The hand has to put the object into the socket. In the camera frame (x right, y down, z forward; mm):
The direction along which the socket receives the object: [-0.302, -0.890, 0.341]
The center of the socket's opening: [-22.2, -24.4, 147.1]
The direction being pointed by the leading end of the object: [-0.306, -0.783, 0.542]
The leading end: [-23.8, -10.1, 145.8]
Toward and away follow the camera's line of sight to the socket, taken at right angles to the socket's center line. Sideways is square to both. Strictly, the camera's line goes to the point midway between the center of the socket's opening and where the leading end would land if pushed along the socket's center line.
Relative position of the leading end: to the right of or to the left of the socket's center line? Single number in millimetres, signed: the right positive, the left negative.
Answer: -5.7
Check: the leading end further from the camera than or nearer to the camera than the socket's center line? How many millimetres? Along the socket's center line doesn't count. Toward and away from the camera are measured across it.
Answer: further, 4.0 mm
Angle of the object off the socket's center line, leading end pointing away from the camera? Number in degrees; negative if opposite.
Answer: +13
